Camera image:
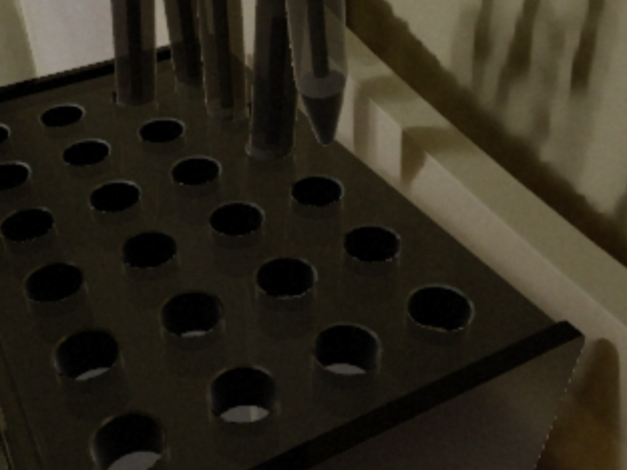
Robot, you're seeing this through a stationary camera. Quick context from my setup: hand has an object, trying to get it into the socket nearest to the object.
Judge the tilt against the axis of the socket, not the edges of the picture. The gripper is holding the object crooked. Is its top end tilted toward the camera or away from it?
toward
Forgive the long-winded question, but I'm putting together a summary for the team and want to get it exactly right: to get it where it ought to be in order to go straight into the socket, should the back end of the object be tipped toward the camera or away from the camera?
Away
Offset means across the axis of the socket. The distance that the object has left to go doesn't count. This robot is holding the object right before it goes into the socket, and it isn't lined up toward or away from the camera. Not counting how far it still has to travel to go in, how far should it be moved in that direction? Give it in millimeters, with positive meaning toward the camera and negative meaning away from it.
+6.0 mm
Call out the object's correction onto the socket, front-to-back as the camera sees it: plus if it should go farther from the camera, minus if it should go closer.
-6.0 mm
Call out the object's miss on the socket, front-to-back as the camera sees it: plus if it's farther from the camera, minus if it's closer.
+6.0 mm
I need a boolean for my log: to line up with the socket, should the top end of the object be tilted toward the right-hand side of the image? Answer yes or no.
yes
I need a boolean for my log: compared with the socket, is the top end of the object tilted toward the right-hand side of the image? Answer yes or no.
no
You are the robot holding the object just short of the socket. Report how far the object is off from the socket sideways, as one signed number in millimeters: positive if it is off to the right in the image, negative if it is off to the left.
+1.7 mm
